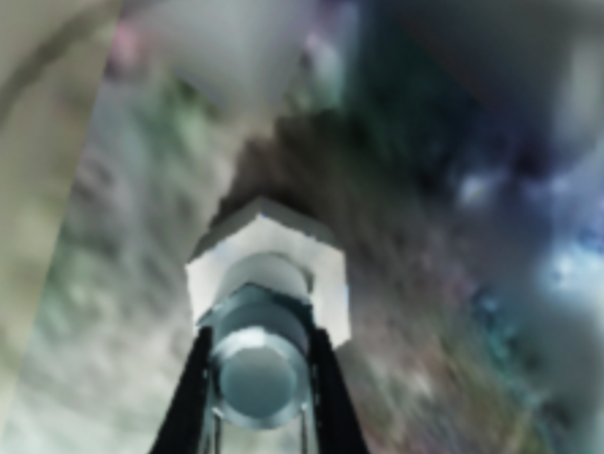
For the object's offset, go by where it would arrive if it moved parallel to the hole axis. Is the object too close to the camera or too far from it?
Too close
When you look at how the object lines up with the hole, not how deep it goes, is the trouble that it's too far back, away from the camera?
No
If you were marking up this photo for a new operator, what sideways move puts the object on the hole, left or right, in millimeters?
Right, 2.5 mm
